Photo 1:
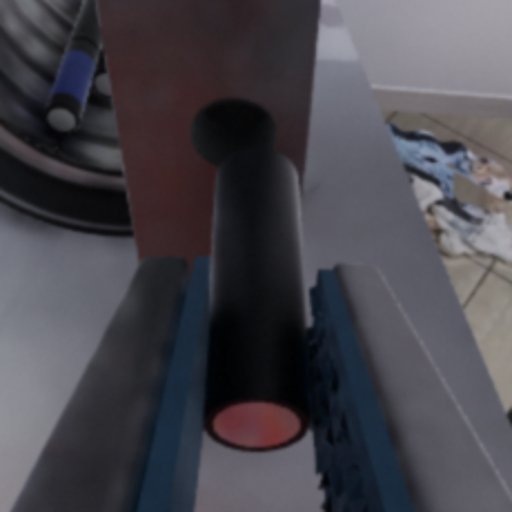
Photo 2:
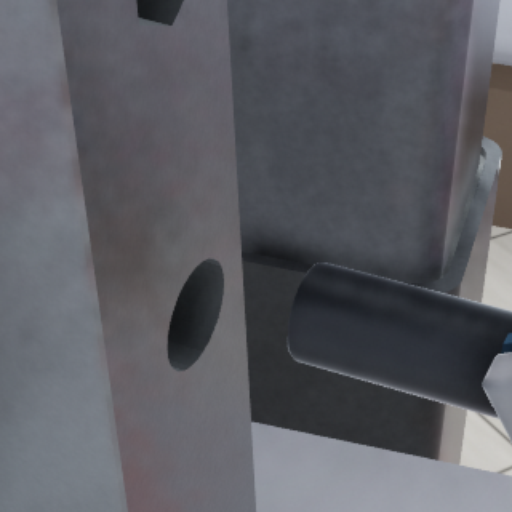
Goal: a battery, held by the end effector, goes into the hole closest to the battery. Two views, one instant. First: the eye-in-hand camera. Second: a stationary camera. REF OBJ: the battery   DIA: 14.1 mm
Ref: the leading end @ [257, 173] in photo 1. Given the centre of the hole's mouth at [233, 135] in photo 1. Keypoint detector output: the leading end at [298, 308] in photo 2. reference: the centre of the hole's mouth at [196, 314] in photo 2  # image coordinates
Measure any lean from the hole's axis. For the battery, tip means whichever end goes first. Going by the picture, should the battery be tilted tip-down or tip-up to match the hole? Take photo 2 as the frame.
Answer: tip-up
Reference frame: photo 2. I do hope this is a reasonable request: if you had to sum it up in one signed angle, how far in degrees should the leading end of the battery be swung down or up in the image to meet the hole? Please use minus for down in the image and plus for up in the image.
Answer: +1.7°
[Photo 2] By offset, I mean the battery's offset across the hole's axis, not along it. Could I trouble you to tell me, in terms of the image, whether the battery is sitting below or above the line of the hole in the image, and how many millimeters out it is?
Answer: Above, 5.1 mm
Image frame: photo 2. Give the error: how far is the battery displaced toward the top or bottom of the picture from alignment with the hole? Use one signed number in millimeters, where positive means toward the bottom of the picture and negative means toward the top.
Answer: -5.1 mm
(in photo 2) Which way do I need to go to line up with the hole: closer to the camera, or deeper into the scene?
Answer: Closer to the camera.
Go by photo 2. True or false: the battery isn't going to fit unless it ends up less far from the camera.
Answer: True
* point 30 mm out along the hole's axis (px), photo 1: [226, 251]
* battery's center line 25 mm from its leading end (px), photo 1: [256, 279]
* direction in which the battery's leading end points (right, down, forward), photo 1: [0.00, -0.76, 0.65]
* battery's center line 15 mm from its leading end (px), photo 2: [398, 335]
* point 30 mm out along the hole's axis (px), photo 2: [393, 376]
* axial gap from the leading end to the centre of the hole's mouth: 13.8 mm
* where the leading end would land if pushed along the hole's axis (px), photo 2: [210, 281]
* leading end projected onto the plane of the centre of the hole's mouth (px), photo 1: [258, 125]
